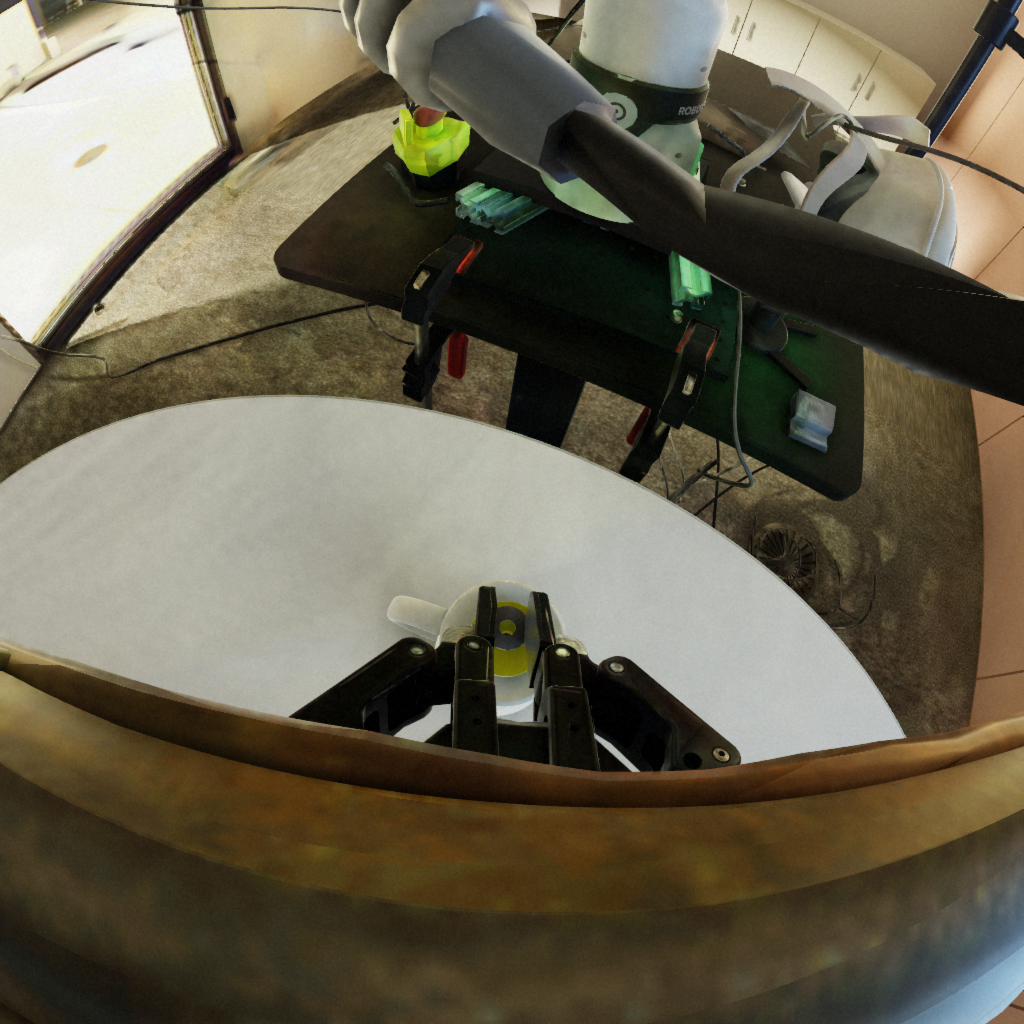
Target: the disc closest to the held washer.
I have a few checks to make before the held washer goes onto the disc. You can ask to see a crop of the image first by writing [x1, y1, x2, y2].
[410, 570, 570, 730]
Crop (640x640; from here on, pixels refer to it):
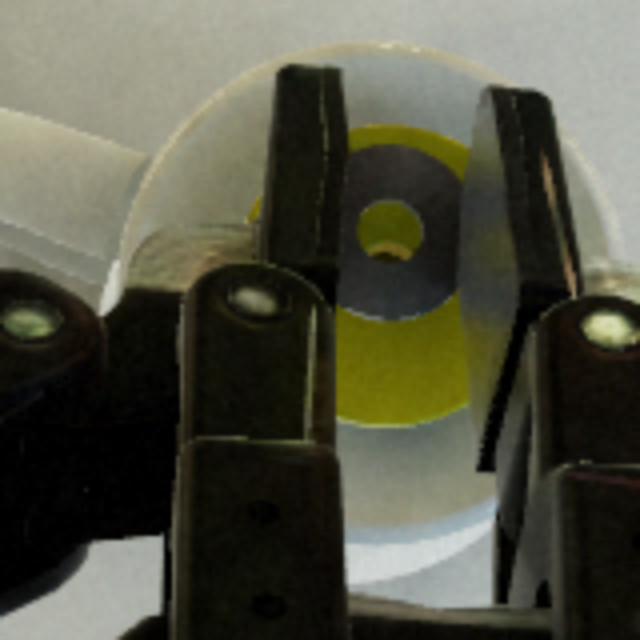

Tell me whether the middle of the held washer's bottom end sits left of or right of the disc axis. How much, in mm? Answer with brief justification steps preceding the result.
Bottom at [388, 234], disc at [390, 273]
Gap along the axis ≈ 24.1 mm
Pushed straight on, it lands at [374, 259]
Its miss has a component of 16.2 px left
Scale that way ≈ 8.47 px/mm
Offset = 16.2 / 8.47 = 1.9 mm
Final answer: Left, 1.9 mm

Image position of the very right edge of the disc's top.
[543, 274]

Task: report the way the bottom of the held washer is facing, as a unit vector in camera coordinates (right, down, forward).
[-0.12, 0.40, 0.91]
